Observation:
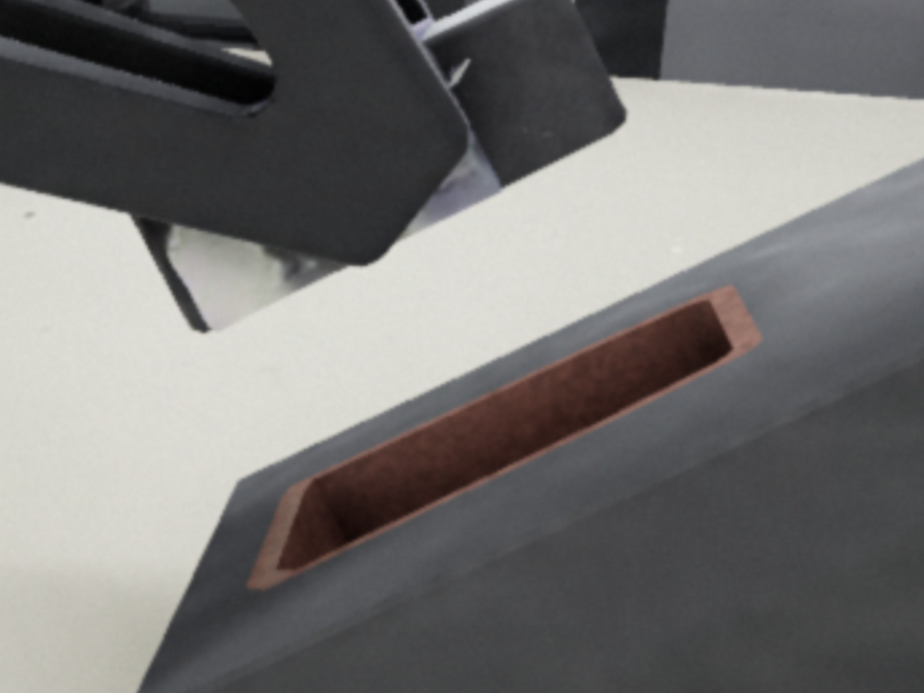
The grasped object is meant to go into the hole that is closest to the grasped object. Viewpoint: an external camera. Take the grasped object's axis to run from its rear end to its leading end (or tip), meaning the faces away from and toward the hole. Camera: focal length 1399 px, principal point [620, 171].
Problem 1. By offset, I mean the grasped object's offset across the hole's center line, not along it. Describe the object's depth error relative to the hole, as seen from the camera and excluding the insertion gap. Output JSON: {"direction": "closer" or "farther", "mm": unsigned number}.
{"direction": "farther", "mm": 6.5}

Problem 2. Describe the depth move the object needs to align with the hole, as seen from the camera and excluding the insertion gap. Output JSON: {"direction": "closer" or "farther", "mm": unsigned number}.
{"direction": "closer", "mm": 6.5}

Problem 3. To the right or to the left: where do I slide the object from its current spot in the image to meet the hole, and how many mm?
To the left, 1.9 mm
